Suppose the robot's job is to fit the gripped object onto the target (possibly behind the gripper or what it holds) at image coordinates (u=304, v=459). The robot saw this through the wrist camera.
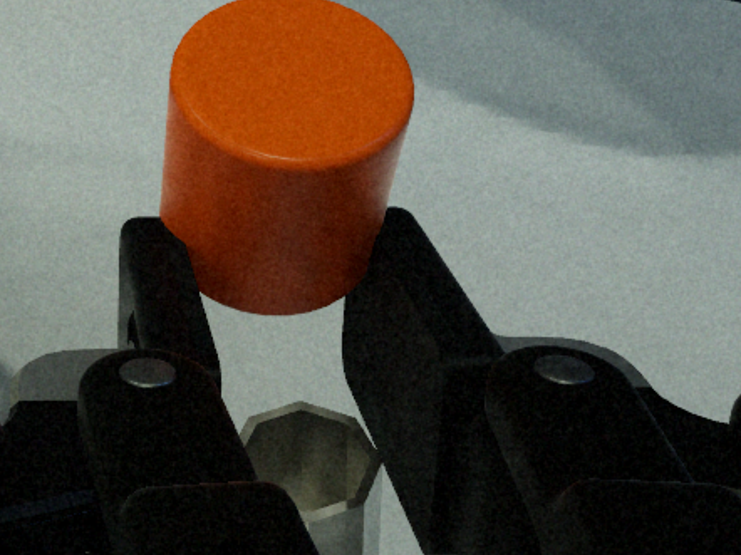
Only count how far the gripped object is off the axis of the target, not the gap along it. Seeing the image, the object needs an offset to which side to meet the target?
The right
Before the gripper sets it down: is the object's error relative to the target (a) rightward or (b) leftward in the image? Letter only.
b
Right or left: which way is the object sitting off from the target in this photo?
left
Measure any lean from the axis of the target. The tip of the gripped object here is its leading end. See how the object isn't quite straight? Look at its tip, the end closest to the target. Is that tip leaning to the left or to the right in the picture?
Left
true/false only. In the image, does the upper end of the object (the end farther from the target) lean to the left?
false
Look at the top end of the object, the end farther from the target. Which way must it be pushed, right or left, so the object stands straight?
Left
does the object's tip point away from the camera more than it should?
yes
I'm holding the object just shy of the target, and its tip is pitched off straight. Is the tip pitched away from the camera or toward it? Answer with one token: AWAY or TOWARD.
AWAY
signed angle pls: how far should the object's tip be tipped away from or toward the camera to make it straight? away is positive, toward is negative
-10.2°
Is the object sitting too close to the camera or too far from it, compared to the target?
Too far
